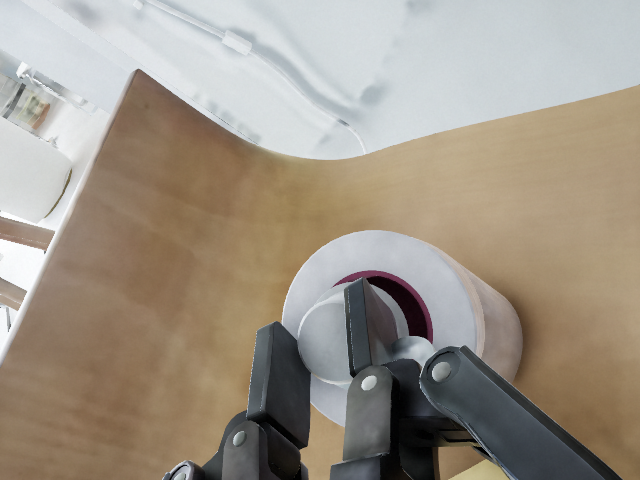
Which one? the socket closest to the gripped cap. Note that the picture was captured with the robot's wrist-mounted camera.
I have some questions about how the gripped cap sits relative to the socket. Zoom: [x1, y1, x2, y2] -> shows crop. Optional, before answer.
[250, 220, 460, 430]
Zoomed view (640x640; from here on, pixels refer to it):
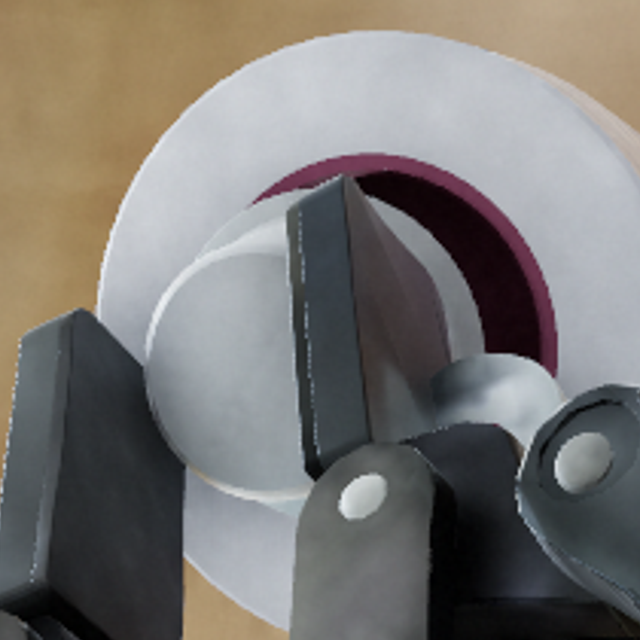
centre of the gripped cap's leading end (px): (323, 353)
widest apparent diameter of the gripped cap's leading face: 335 px
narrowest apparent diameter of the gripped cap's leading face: 309 px
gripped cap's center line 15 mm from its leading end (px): (281, 364)
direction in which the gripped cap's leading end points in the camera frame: [0.38, 0.08, 0.92]
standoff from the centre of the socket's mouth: 0.8 mm
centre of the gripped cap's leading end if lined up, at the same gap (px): (369, 340)
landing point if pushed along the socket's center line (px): (326, 352)

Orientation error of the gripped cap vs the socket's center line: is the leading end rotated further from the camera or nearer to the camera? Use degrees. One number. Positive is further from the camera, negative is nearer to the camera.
1

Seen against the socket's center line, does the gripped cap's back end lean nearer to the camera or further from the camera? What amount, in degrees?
1° nearer

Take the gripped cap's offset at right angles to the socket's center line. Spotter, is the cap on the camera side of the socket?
No

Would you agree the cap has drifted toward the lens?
No

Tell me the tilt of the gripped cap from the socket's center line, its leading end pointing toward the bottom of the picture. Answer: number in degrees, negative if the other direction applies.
0
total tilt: 1°
